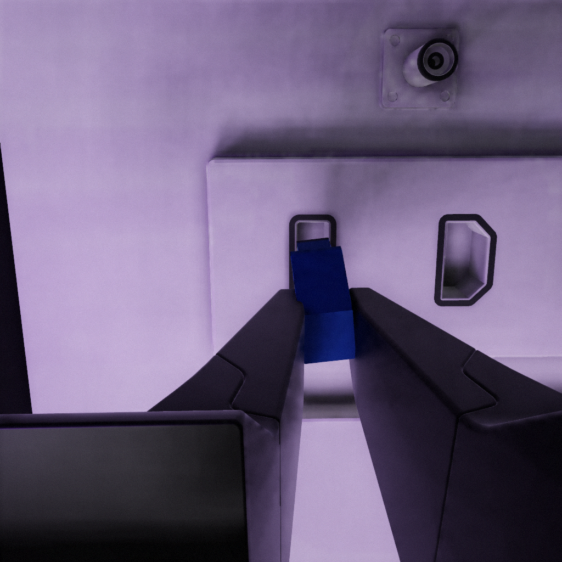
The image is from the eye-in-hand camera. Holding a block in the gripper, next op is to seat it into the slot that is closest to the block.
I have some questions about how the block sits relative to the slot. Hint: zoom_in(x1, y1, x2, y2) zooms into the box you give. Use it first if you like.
zoom_in(200, 140, 390, 330)
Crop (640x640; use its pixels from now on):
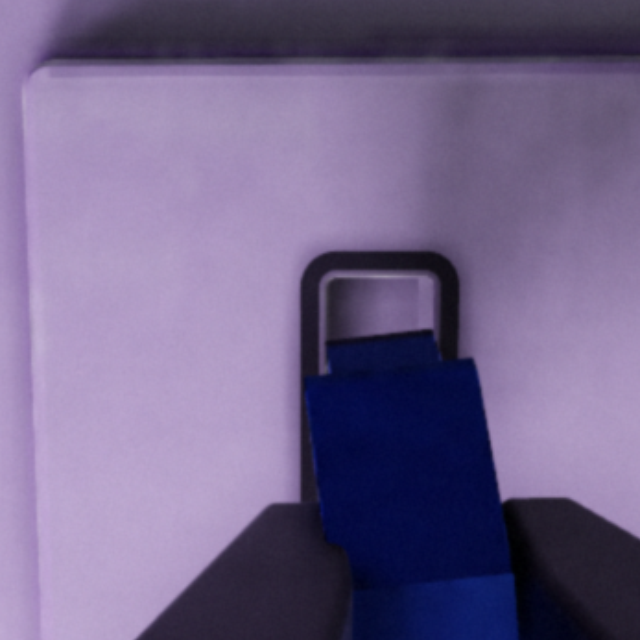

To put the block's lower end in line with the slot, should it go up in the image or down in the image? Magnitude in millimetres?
up, 0.4 mm

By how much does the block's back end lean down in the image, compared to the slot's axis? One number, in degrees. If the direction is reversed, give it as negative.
+10

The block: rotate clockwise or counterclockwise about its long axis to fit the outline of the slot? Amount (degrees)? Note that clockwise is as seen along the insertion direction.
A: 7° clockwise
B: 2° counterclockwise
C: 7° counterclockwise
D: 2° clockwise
A

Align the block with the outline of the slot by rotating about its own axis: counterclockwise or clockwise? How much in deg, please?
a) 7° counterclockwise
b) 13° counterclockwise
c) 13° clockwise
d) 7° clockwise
d
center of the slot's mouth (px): (378, 413)
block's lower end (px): (391, 469)
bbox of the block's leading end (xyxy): [324, 328, 455, 601]
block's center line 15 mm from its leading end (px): (412, 574)
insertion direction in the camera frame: [-0.02, -0.24, 0.97]
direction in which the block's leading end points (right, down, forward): [-0.02, -0.40, 0.92]

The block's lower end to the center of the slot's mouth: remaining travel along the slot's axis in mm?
Hard to tell when looking along the axis: probably 11 to 25 mm. A look from the side would help.
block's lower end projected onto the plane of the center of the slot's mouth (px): (375, 418)
